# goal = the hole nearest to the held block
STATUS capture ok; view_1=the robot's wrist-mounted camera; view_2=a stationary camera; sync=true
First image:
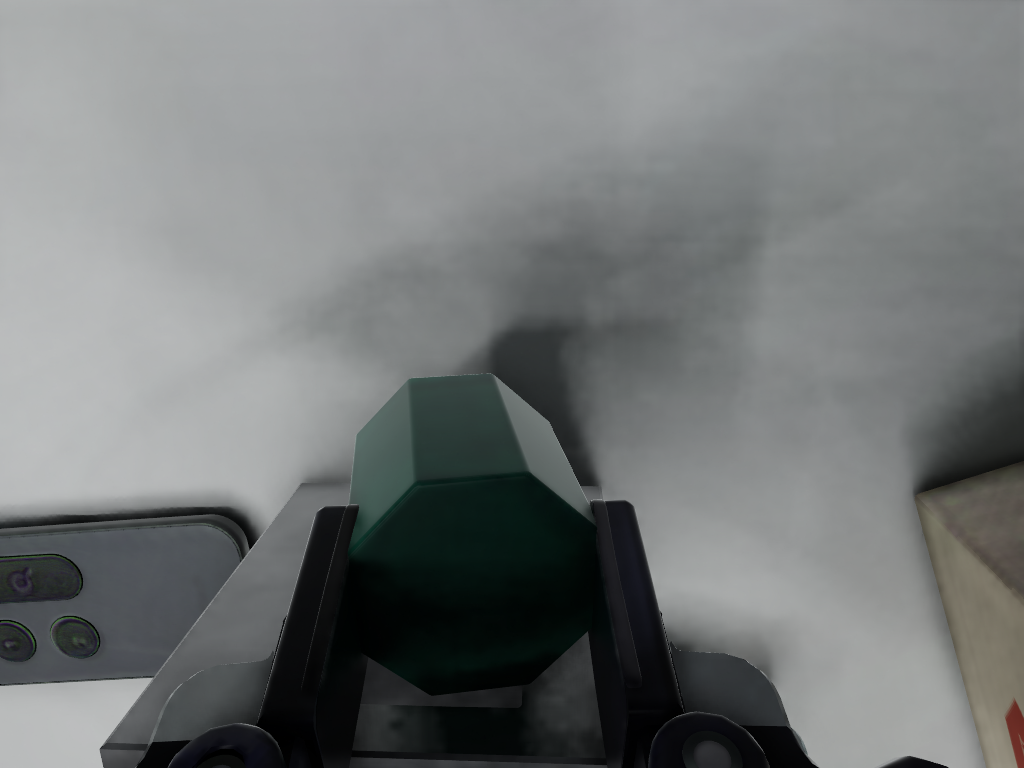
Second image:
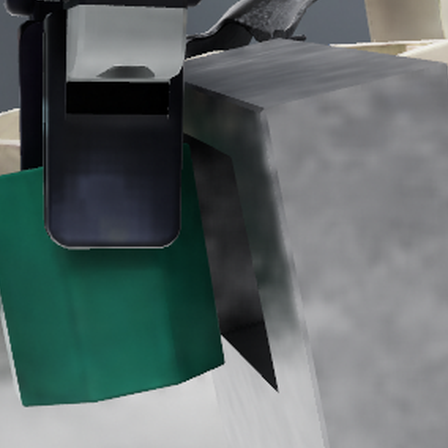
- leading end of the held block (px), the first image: [469, 607]
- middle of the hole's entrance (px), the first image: [419, 622]
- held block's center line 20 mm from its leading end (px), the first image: [465, 511]
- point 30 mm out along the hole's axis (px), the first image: [410, 468]
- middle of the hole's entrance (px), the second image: [224, 254]
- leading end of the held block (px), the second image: [198, 253]
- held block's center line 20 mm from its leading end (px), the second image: [91, 272]
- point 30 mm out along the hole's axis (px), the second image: [59, 298]
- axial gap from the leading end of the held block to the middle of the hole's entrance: 3 mm
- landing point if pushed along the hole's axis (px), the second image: [212, 249]
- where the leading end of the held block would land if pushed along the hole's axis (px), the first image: [470, 620]
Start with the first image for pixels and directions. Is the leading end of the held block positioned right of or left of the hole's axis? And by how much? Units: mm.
9 mm right
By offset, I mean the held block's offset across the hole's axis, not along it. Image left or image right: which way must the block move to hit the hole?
Image left
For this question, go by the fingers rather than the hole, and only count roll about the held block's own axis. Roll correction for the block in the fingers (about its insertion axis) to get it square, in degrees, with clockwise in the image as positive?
6°
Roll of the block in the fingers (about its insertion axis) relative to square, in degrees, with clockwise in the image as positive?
-6°
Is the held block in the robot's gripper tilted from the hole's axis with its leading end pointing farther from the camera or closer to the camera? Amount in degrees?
5° farther
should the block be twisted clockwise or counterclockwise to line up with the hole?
clockwise
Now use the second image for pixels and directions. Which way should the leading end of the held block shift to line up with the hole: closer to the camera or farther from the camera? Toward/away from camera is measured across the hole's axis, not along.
closer
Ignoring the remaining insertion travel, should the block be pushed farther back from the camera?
No.
